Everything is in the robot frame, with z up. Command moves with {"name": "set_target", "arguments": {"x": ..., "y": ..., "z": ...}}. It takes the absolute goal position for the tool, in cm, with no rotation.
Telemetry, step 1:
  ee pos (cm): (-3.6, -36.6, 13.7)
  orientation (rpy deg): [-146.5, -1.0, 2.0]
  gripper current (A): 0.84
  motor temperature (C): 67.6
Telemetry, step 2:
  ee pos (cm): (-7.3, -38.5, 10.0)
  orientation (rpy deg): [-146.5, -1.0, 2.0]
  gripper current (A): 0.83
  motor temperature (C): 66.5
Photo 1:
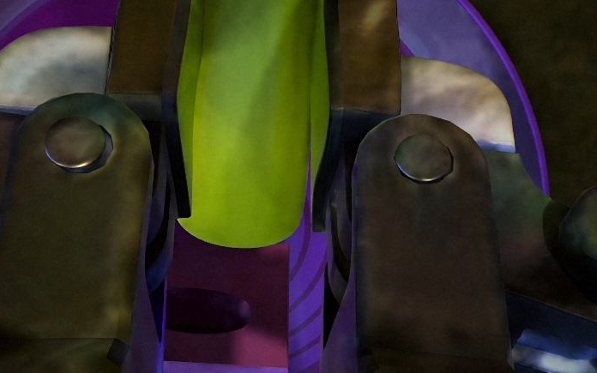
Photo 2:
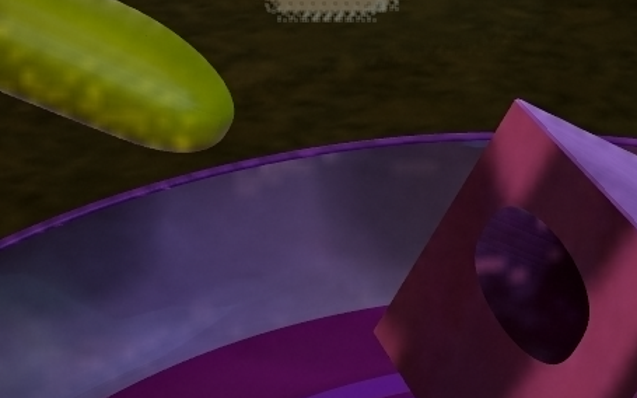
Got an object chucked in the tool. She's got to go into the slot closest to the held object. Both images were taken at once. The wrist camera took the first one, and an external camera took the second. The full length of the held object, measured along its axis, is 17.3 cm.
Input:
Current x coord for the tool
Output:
-7.3

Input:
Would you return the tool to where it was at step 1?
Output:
{"name": "set_target", "arguments": {"x": -3.6, "y": -36.6, "z": 13.7}}
